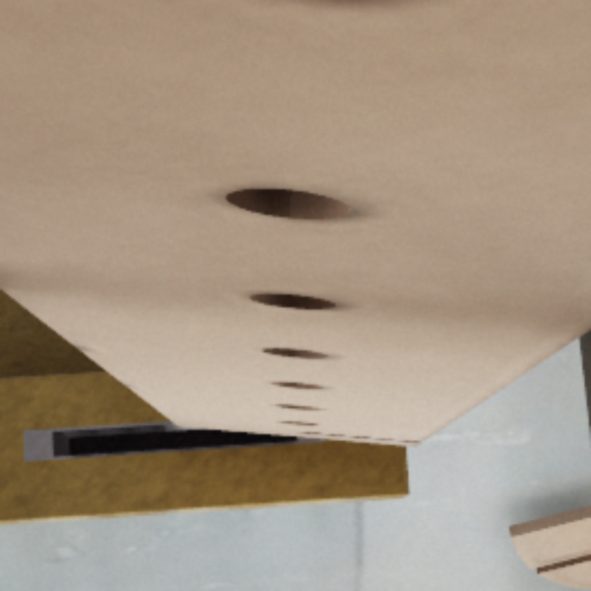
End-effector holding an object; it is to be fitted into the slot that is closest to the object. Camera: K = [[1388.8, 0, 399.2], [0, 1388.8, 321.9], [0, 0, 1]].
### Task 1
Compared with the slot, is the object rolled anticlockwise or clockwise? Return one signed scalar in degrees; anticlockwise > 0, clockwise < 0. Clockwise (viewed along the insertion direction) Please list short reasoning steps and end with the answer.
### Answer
Across its leading end, its midline runs from [179, 415] to [417, 436]
Matched to the slot, that would run from [178, 433] to [417, 418]
So it's rolled about 9° clockwise
So: -9

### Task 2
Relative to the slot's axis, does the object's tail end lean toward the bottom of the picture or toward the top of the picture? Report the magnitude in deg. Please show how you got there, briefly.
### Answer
Leading end at [298, 426]
50 mm back along its center line: [297, 394]
If it were straight, that would be at [285, 391]
The difference has a component of 3.3 px toward the bottom of the picture
At about 9.2 px/mm, that's 3.3 / 9.2 = 0.4 mm
Its tail end leans asin(0.4 / 50) = 0° that way
So: 0°

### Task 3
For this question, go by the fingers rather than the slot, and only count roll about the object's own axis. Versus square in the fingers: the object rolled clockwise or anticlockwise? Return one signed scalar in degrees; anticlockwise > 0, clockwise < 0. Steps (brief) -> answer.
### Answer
Across its leading end, its midline runs from [179, 415] to [417, 436]
Square in the fingers, that would run from [178, 432] to [417, 420]
So it's rolled about 8° clockwise
So: -8

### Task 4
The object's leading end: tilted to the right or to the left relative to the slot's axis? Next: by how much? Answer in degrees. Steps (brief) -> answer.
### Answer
Leading end at [298, 426]
50 mm back along its center line: [297, 394]
If it were straight, that would be at [285, 391]
The difference has a component of 11.6 px to the right
At about 9.26 px/mm, that's 11.6 / 9.26 = 1.3 mm
Its tail end leans asin(1.3 / 50) = 1° that way, so its leading end points to the left
So: left, 1°

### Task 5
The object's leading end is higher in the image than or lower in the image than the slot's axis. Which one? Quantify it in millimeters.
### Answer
higher, 1.5 mm

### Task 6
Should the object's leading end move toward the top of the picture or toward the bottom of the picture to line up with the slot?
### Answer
down
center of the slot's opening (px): [175, 436]
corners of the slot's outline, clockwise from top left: [52, 431], [296, 416], [297, 441], [53, 456]
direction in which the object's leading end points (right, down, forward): [-0.07, 0.14, 0.99]
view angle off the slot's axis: 8°

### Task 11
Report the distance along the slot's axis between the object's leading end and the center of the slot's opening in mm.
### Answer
Hard to tell from nearly end-on: about 0 to 12 mm. A side view would help.
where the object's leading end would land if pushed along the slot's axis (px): [299, 426]
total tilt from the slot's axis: 1°
